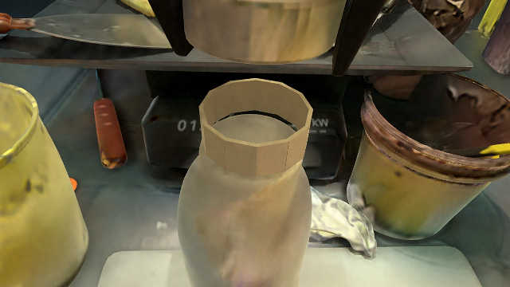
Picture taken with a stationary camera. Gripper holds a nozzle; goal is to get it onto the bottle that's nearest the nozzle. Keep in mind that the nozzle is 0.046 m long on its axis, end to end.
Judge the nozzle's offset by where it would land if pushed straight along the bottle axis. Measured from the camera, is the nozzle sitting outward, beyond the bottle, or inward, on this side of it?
Outward
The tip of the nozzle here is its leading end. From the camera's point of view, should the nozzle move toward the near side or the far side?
Toward the near side.
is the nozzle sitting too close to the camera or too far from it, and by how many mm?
too far from the camera, 2.7 mm
